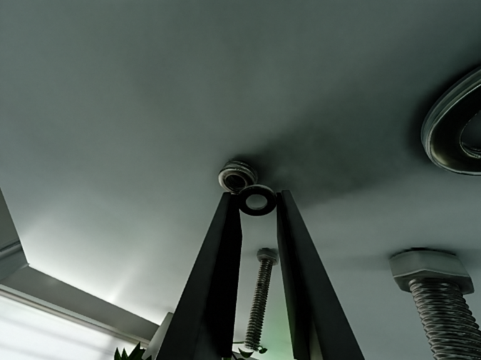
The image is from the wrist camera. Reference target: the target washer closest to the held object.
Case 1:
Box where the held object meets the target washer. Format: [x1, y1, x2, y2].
[170, 100, 330, 260]
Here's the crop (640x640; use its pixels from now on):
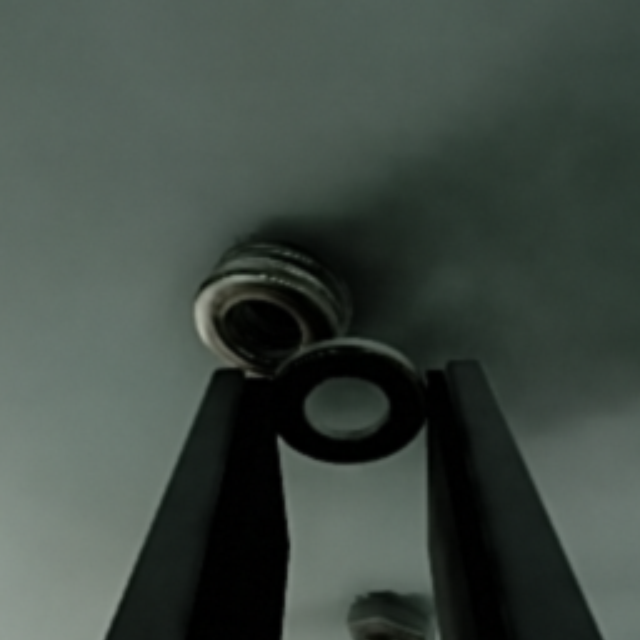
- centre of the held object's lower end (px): (346,399)
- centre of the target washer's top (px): (262,331)
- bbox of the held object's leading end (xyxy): [268, 337, 426, 454]
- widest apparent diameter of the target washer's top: 152 px
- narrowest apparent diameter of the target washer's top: 102 px
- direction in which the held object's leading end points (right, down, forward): [0.06, -0.59, 0.81]
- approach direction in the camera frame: [0.28, -0.66, 0.70]
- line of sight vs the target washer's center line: 47 deg
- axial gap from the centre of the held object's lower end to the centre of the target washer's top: 0.54 cm
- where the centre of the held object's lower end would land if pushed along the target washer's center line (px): (355,369)

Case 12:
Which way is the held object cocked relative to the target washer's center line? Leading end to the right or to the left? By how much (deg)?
11 deg left

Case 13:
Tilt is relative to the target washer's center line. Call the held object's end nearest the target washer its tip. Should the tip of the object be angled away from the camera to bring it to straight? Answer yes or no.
no

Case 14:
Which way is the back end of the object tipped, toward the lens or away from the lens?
Toward the lens
